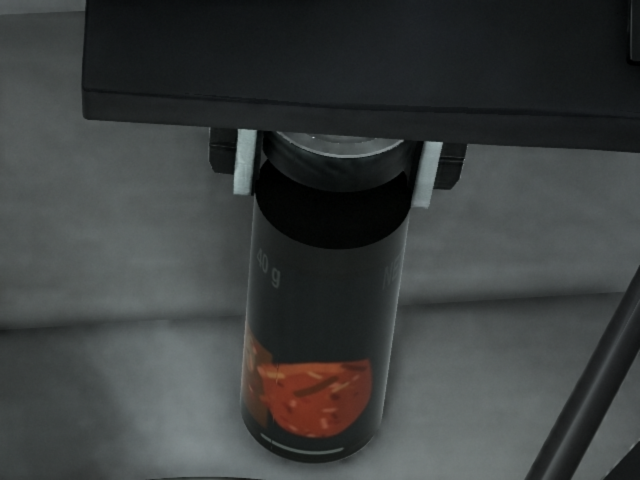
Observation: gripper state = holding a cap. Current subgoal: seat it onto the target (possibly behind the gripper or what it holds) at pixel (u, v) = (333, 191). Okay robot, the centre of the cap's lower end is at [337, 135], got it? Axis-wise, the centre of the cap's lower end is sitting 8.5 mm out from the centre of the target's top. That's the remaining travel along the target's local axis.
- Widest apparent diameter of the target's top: 158 px
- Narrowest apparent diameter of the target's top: 113 px
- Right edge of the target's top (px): [412, 199]
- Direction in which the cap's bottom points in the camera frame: [-0.08, 0.68, 0.73]
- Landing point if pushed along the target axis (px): [334, 159]
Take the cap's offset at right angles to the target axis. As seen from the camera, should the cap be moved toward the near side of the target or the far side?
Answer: near
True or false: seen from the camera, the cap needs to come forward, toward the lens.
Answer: True
